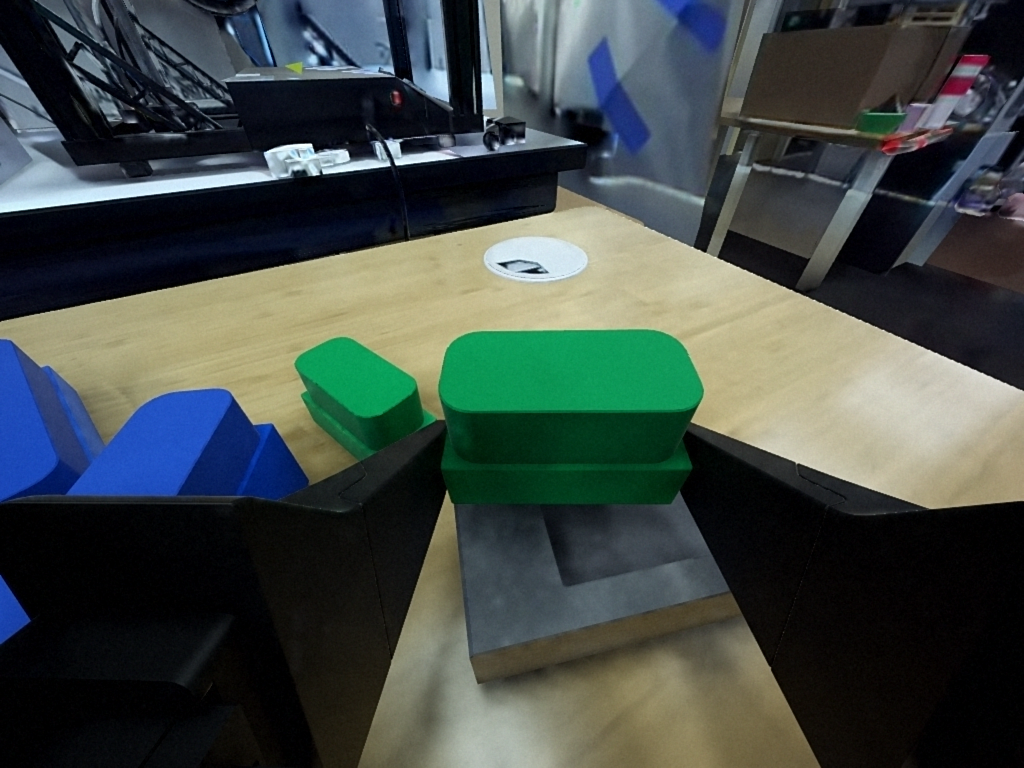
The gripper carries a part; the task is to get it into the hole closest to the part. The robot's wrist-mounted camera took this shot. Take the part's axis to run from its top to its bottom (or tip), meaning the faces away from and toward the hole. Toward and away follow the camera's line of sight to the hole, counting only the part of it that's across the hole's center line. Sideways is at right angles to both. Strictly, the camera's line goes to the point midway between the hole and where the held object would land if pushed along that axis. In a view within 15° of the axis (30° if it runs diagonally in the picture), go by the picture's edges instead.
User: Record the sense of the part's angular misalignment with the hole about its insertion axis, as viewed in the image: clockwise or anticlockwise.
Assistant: clockwise

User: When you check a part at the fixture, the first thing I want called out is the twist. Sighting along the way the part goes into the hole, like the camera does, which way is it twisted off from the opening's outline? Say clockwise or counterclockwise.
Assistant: clockwise

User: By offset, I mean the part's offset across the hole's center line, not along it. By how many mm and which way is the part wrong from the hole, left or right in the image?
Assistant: 29.9 mm left

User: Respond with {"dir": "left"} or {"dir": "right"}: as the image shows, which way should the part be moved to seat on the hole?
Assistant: {"dir": "right"}

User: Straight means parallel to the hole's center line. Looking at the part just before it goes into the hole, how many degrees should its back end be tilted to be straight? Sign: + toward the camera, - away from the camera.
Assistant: -4°

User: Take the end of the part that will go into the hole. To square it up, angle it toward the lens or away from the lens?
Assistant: Toward the lens

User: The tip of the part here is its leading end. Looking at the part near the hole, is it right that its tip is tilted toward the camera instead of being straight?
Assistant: No
